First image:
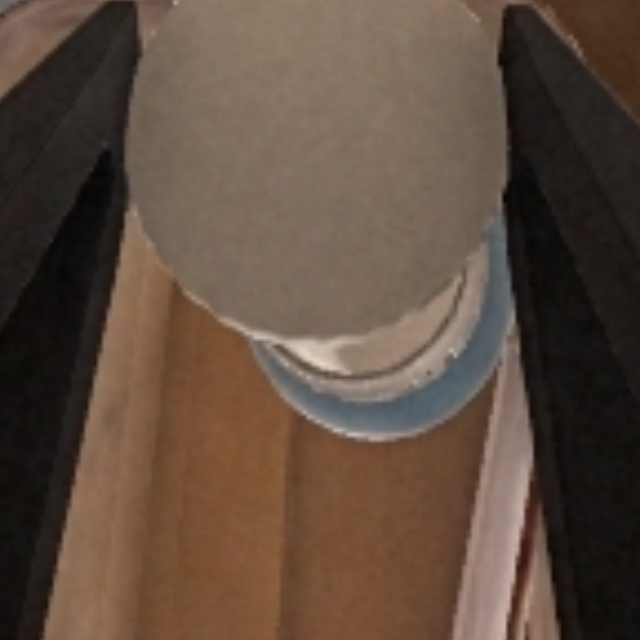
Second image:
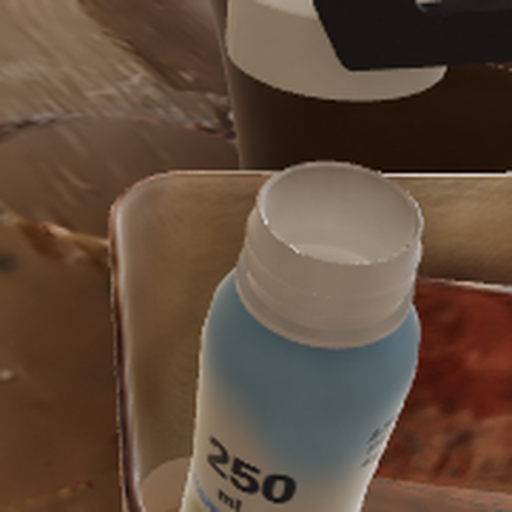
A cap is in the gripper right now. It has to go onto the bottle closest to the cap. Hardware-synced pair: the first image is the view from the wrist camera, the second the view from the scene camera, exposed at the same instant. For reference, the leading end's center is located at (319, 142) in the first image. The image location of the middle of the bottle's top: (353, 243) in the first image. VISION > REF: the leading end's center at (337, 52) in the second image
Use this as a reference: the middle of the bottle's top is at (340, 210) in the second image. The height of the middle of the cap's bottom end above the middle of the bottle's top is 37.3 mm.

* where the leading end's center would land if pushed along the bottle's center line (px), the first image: (352, 193)

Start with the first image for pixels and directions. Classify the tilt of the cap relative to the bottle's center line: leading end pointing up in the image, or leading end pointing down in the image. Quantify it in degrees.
1° down

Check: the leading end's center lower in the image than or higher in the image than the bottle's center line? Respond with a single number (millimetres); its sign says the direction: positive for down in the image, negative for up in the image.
-6.6

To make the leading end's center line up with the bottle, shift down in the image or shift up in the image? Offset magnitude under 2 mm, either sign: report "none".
down
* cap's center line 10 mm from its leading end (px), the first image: (318, 122)

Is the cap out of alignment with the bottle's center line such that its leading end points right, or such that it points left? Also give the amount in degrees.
7° left
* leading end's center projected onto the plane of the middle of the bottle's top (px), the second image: (308, 211)
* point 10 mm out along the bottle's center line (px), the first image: (345, 235)
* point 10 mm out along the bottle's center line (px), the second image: (348, 170)
